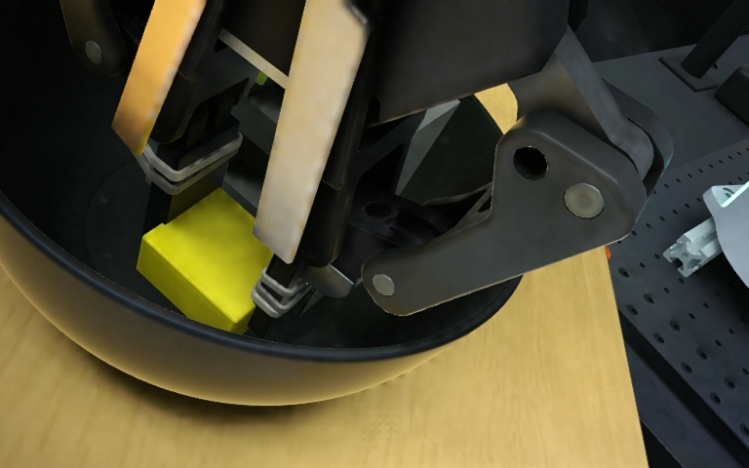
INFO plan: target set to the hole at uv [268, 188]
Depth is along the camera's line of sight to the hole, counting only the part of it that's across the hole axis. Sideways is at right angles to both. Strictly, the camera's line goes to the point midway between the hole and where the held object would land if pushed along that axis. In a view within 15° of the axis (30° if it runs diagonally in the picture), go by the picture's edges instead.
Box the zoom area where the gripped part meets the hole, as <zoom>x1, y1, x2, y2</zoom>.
<zoom>140, 40, 480, 380</zoom>
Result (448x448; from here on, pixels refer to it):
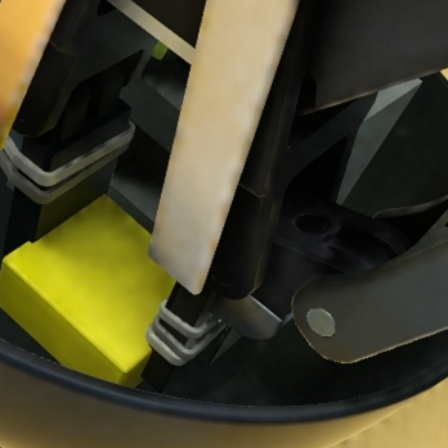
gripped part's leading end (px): (151, 262)
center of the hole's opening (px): (169, 195)
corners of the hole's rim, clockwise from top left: (123, 113), (245, 217), (213, 274), (99, 174)
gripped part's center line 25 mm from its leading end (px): (64, 326)
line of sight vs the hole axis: 46.5°
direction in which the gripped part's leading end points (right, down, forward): [0.55, -0.49, 0.67]
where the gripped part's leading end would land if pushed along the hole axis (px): (214, 219)
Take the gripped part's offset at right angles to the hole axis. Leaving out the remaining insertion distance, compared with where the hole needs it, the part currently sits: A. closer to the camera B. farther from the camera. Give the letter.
A
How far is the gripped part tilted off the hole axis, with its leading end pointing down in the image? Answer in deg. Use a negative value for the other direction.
-2.5
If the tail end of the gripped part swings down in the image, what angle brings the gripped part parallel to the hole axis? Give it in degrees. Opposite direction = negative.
-2.5
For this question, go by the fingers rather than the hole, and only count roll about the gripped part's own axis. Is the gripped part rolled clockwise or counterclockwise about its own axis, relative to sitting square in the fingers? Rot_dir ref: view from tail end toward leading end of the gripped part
clockwise
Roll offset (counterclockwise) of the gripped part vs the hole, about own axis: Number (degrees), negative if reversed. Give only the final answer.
-0.4
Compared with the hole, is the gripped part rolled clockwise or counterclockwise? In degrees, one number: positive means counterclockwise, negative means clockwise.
-0.4
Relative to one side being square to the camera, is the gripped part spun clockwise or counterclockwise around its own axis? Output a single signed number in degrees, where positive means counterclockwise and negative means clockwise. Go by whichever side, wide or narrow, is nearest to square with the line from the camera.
18.3
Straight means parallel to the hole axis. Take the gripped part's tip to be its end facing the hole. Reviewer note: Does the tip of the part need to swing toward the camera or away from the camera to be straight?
The tip needs to swing 5.9° away from the camera.
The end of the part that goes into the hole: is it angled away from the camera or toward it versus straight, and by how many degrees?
Toward the camera, 5.9°
